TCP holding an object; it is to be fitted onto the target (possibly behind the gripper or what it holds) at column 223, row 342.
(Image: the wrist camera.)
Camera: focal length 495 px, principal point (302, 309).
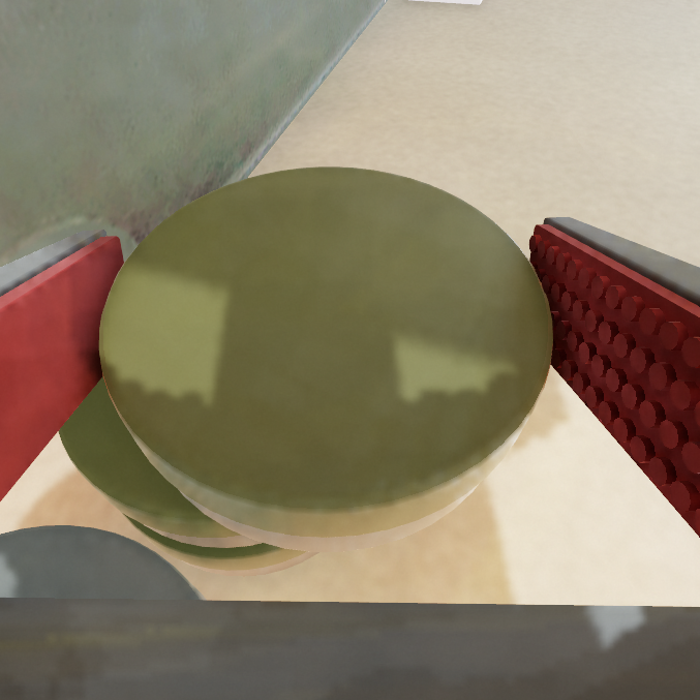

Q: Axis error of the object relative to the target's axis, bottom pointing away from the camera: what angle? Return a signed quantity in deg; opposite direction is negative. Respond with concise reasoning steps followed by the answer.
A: If it were straight, the object would be seen about 34° from end-on
It's seen about 35° from end-on
Its top leans 35 - 34 = 1° away from the camera, so its bottom points toward the camera
So: -1

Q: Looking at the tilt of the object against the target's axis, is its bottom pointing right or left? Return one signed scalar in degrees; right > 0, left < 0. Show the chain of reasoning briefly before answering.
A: Bottom at (323, 365)
20 mm back along its center line: (321, 303)
If it were straight, that would be at (319, 304)
The difference has a component of 2.3 px right
At about 5.34 px/mm, that's 2.3 / 5.34 = 0.4 mm
Its top leans asin(0.4 / 20) = 1° that way, so its bottom points left
So: -1

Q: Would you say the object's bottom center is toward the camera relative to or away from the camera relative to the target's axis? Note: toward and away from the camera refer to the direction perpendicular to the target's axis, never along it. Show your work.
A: Bottom at (323, 365), target at (223, 342)
Gap along the axis ≈ 1.3 mm
Pushed straight on, it lands at (323, 369)
Its miss has a component of 45.9 px toward the camera
Scale that way ≈ 3.6 px/mm
Offset = 45.9 / 3.6 = 12.8 mm
So: toward

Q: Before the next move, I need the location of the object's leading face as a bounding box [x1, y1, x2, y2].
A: [146, 249, 507, 554]

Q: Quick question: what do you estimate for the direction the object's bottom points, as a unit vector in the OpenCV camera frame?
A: [0.05, 0.67, 0.74]

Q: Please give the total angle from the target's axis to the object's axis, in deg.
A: 1 degree
